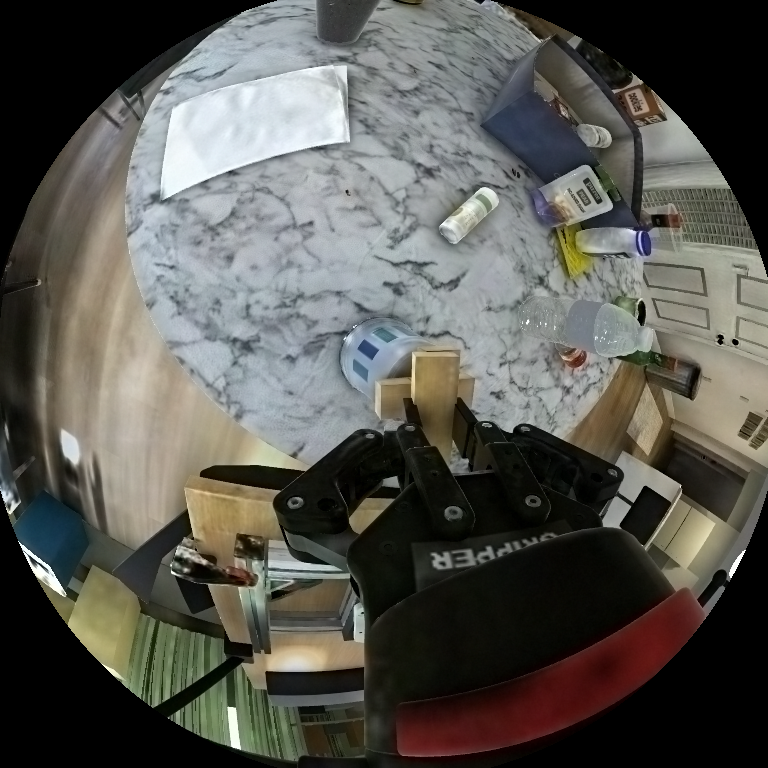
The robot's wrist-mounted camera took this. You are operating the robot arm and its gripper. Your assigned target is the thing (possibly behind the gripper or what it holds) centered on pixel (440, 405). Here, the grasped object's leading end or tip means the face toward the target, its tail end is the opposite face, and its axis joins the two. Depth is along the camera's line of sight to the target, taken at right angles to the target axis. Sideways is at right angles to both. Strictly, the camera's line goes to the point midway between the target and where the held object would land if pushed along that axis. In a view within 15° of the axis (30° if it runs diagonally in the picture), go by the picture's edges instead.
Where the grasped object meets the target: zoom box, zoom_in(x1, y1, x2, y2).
zoom_in(300, 280, 530, 510)
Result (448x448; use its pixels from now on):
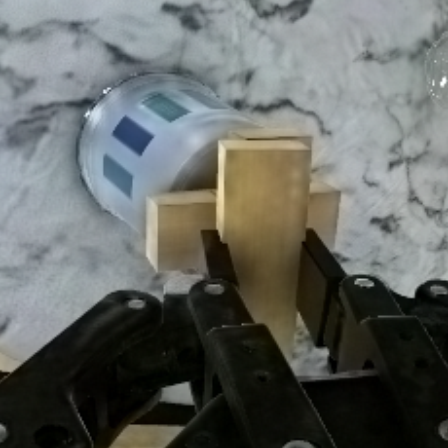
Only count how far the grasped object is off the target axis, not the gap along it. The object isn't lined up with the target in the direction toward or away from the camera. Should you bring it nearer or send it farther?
Farther
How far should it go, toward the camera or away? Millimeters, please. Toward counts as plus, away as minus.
-8.5 mm
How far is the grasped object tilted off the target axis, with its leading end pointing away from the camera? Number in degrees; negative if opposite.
12
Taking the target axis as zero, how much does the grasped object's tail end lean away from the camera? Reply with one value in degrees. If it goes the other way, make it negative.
-12
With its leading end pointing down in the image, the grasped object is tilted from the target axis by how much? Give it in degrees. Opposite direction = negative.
-9
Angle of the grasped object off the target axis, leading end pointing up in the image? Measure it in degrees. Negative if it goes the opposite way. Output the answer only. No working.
9
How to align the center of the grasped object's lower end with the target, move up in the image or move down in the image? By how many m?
up, 0.0067 m
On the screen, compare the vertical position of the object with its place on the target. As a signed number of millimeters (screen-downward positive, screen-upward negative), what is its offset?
+6.7 mm
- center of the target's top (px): (273, 243)
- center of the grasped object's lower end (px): (253, 253)
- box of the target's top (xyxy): [231, 134, 314, 343]
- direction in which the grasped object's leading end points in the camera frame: [-0.03, -0.29, 0.96]
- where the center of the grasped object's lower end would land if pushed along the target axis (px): (244, 246)
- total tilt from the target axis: 15°
